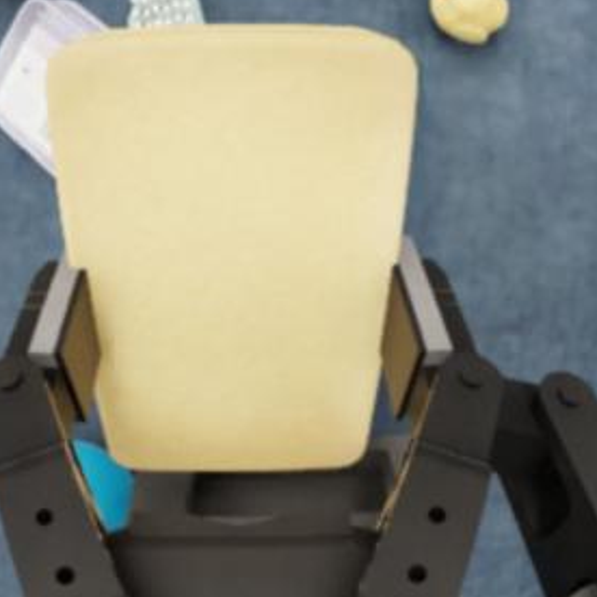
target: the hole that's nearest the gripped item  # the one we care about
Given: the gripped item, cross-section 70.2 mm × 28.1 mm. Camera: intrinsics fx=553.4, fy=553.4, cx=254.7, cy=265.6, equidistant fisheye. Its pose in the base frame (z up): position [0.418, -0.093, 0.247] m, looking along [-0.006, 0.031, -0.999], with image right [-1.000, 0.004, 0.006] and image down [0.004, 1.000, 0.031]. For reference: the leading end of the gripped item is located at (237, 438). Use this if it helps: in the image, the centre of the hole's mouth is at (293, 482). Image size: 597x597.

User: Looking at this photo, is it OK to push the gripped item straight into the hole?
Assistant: No. Swing the gripped item's rear end 3.2° farther from the camera, pivoting on its leading end. Move the gripped item 18 mm right and 10 mm farther from the camera. Then push it straight in.
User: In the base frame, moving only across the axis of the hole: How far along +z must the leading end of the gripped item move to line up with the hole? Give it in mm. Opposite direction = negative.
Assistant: -8
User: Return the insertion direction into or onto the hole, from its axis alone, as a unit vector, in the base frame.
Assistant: [0.00, 0.91, -0.40]
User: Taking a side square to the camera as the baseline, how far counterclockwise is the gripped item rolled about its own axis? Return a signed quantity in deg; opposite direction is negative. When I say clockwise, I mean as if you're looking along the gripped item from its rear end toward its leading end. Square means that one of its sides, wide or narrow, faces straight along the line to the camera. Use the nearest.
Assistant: -0.9
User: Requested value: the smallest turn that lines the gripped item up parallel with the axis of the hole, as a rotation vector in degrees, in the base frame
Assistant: [3, 0, 0]
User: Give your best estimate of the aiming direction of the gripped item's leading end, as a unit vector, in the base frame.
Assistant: [0.00, 0.89, -0.45]
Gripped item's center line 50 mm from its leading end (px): (234, 292)
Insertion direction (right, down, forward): [0.00, 0.90, 0.43]
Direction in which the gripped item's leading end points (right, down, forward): [0.00, 0.88, 0.48]
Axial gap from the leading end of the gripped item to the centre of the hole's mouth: 30 mm
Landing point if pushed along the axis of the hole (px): (239, 503)
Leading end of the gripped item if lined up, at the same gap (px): (297, 416)
